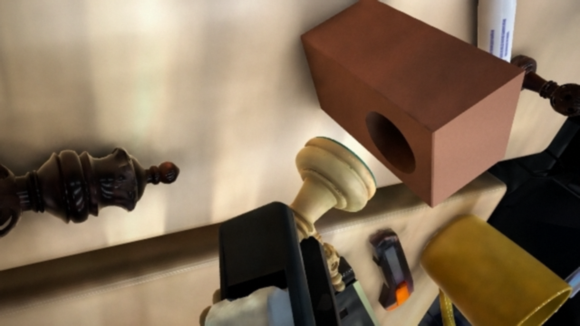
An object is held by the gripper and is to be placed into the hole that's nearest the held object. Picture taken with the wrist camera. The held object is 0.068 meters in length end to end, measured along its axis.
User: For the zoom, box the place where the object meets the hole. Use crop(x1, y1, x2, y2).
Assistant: crop(230, 20, 480, 270)
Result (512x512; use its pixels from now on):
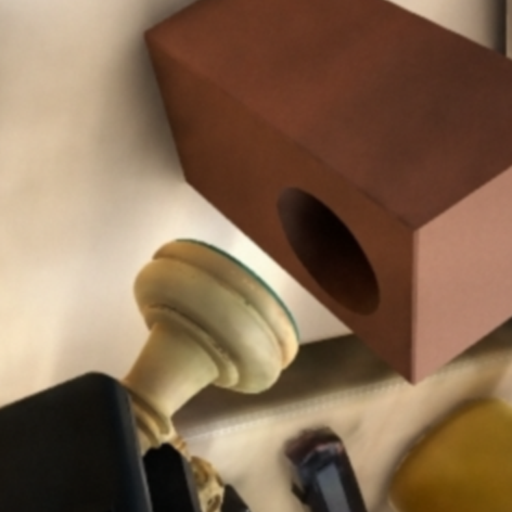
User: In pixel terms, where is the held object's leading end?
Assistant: (230, 296)
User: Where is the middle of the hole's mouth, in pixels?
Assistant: (325, 251)
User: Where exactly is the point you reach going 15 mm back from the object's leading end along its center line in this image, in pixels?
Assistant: (174, 361)
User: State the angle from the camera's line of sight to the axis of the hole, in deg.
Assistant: 68.0
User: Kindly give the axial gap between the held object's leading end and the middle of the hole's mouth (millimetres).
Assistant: 25.0
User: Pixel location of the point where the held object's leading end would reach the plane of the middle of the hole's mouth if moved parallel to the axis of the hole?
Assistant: (347, 218)
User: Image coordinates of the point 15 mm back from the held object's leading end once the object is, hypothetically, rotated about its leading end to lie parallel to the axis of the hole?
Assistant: (156, 345)
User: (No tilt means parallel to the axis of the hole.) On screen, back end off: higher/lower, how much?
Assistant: Lower, 14.9°
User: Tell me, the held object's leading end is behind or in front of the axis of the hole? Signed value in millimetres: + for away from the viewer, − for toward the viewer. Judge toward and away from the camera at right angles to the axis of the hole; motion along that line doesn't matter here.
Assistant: -16.4
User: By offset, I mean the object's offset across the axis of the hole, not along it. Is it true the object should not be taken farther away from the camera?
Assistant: No
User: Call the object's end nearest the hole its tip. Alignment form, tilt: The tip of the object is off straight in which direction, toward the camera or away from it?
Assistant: The tip is off straight by 9.2° away from the camera.
